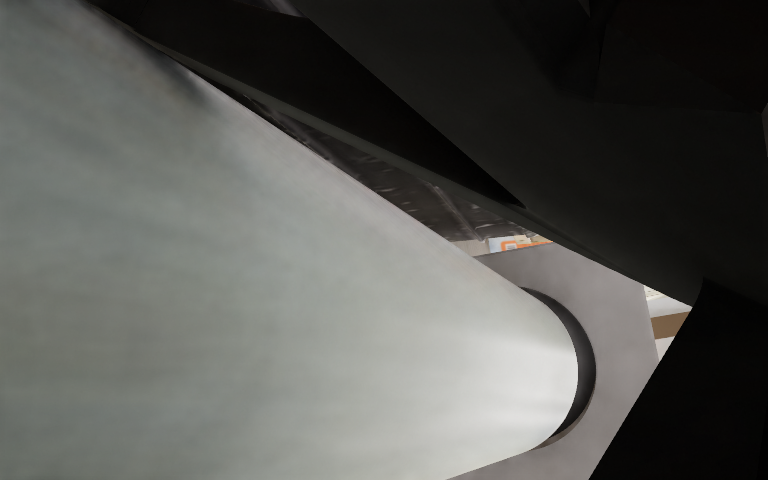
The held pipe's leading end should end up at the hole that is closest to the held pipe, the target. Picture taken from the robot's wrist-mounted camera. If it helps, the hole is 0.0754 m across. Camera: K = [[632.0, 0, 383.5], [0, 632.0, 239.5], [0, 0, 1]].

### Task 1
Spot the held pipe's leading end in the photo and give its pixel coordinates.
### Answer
(490, 368)
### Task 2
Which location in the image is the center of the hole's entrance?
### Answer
(508, 367)
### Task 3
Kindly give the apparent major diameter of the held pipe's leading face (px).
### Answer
172 px
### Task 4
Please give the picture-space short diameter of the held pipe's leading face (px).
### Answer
165 px
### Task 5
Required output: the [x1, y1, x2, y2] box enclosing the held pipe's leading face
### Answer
[411, 286, 577, 457]
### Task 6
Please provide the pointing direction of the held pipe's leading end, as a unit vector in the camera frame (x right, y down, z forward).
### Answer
[0.42, 0.22, 0.88]
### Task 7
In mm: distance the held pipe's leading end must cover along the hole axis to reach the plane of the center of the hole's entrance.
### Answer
Can't tell exactly from nearly end-on: probably 0 to 18 mm. A look from the side would help.
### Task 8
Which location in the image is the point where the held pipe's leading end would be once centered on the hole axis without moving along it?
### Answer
(505, 371)
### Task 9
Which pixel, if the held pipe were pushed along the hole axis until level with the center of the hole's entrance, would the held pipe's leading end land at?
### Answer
(494, 365)
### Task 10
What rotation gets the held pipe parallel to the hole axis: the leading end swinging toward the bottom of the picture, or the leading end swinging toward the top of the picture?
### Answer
up
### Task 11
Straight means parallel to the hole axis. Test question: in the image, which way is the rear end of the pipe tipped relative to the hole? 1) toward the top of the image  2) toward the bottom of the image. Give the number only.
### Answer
1
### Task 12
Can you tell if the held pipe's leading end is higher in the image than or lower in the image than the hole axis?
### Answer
higher
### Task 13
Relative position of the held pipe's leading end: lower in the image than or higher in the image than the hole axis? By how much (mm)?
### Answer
higher, 0.9 mm
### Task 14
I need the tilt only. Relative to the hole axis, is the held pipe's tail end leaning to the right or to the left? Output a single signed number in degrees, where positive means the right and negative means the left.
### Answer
-7
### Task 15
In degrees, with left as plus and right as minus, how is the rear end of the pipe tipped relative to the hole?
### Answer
+7°
